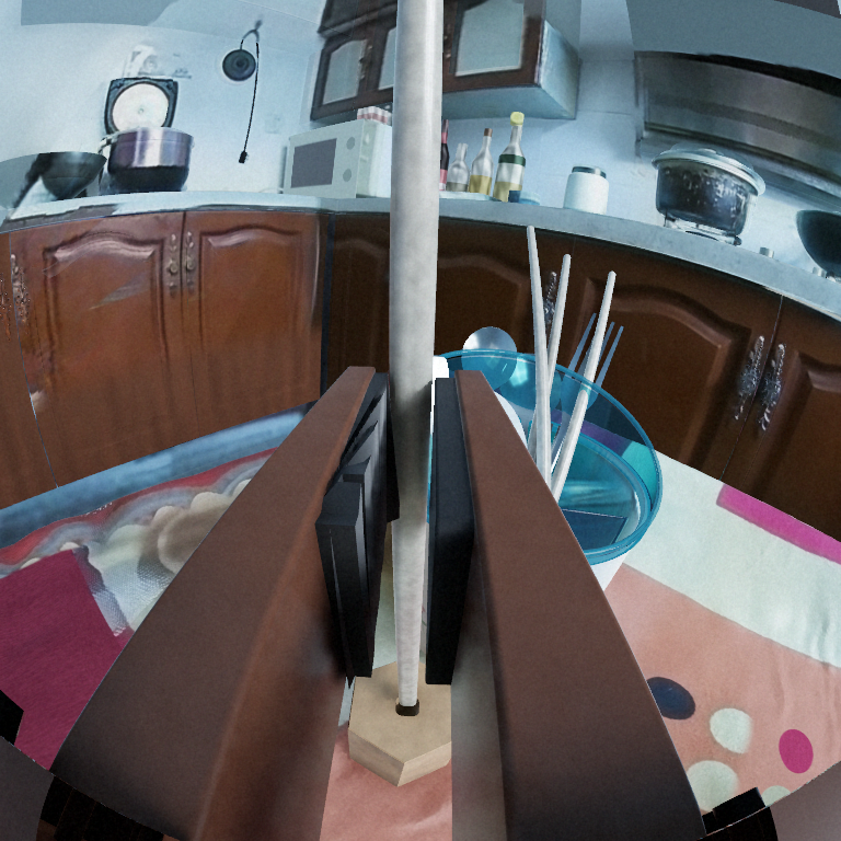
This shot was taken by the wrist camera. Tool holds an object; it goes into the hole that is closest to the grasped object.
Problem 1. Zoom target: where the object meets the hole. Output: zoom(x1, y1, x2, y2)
zoom(350, 640, 460, 750)
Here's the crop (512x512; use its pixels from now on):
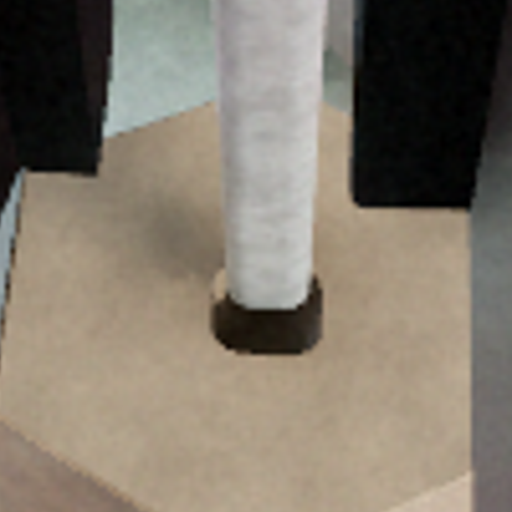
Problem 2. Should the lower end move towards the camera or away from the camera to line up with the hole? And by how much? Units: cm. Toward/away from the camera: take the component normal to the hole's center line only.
towards, 0.1 cm
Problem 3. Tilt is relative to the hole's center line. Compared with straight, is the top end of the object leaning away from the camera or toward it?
Toward
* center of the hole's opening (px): (266, 308)
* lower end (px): (268, 275)
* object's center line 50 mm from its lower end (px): (269, 22)
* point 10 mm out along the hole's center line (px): (277, 262)
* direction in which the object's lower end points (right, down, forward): [-0.03, 0.85, 0.52]
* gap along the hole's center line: 0.6 cm
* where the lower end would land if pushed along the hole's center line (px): (262, 300)
